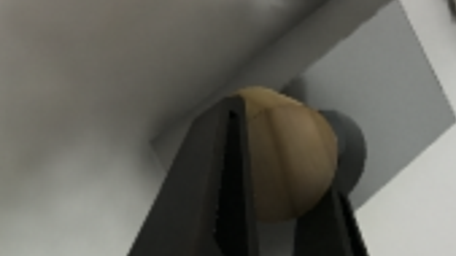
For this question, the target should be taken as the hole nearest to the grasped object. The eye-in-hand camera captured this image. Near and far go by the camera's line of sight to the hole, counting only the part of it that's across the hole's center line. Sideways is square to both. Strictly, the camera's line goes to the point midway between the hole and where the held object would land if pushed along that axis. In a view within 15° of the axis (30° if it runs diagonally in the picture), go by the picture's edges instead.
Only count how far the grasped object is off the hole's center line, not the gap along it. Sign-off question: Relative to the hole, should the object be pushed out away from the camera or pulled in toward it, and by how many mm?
Out away from the camera, 24 mm

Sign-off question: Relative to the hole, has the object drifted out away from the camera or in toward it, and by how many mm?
In toward the camera, 24 mm

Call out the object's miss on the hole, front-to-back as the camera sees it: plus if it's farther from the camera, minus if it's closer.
-24 mm
